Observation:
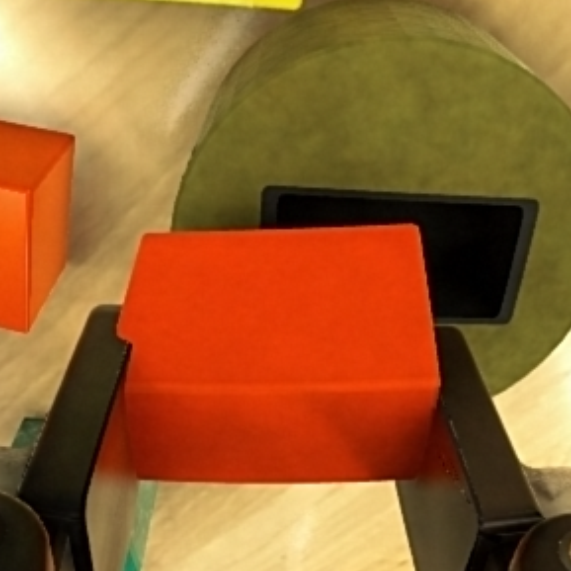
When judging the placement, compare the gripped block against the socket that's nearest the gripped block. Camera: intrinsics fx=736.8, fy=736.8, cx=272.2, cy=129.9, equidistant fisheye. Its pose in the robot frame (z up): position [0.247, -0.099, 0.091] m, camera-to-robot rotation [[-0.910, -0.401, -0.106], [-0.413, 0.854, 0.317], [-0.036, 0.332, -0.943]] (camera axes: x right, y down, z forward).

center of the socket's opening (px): (396,260)
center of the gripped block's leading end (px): (282,273)
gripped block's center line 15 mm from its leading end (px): (278,360)
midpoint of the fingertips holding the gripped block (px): (272,375)
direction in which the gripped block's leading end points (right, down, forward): [0.04, -0.59, 0.80]
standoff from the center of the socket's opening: 11.6 mm
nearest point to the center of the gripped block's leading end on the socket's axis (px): (405,300)
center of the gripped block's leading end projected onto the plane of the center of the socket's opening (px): (284,235)
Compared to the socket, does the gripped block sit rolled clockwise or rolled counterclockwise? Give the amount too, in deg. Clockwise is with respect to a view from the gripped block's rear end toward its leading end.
7° counterclockwise
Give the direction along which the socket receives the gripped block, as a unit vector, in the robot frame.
[0.00, 0.00, -1.00]
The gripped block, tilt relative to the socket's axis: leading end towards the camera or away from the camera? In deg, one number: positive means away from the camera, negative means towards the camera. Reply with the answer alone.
-17
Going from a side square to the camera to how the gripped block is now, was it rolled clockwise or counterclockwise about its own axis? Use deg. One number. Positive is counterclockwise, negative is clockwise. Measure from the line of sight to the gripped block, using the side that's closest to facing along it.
6
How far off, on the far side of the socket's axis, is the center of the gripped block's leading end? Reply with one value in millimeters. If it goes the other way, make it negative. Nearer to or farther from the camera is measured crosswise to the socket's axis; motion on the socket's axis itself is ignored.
-6.6
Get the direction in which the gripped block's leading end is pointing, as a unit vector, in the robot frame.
[0.11, -0.27, -0.96]
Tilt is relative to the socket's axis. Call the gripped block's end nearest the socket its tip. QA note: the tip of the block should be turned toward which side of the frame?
Left
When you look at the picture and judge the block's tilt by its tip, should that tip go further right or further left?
The tip should go further left.
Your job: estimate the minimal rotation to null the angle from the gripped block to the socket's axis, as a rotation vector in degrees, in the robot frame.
[16, 7, 0]
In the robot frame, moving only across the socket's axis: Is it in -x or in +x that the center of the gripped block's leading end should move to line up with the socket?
-x
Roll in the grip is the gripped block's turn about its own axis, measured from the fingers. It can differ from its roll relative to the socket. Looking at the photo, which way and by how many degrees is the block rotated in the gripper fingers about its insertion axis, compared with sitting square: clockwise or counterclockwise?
counterclockwise, 9°
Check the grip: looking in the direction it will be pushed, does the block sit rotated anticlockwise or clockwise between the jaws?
It sits rotated anticlockwise between the jaws.
